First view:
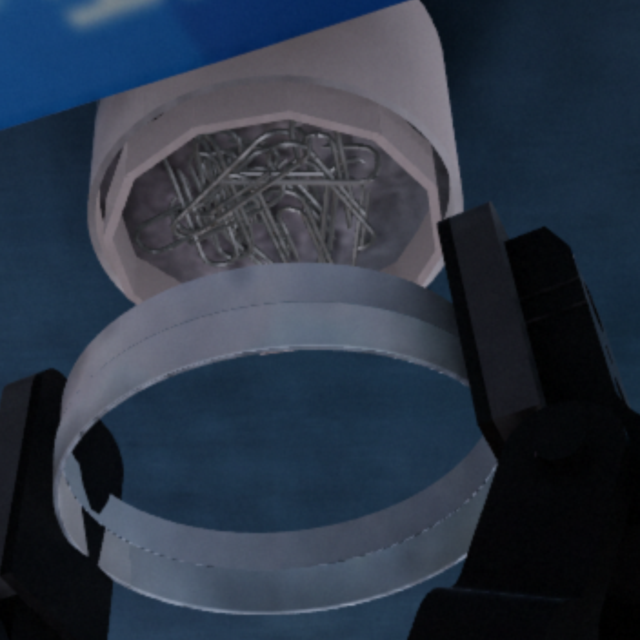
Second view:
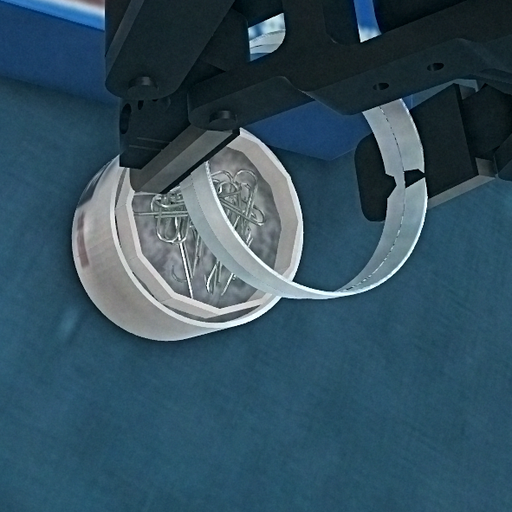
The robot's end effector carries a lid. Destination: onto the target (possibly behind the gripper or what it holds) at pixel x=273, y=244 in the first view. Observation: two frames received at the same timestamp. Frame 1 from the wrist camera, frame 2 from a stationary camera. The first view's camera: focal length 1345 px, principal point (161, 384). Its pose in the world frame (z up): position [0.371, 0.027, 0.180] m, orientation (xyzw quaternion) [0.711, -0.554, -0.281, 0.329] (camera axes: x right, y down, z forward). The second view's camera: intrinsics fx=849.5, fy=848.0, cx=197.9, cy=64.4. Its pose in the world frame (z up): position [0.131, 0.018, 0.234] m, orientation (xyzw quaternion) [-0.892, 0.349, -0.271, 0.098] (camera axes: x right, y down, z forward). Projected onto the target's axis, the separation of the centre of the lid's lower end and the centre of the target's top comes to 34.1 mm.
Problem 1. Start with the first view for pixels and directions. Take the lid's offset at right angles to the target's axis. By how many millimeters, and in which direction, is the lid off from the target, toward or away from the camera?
3 mm toward the camera

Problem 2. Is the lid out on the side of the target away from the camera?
No

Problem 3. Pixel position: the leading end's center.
(278, 414)

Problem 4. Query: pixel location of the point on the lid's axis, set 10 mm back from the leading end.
(285, 476)

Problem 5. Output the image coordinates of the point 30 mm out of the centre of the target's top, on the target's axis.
(277, 403)

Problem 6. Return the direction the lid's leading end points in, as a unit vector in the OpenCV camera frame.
[-0.03, -0.77, 0.63]

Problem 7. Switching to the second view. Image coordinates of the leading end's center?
(288, 169)

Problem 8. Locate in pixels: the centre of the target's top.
(218, 213)

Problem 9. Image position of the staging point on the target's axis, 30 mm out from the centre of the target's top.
(275, 184)

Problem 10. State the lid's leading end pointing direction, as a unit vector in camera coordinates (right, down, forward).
[-0.47, 0.33, 0.82]

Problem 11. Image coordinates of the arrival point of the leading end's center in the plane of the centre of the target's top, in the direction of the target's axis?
(222, 203)

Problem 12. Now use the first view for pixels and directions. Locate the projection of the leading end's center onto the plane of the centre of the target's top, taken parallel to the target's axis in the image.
(274, 231)

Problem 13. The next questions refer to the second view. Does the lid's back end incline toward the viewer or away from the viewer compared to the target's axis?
Away

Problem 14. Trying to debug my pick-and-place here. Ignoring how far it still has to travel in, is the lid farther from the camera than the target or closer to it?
Farther

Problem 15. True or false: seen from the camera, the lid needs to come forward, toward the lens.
True
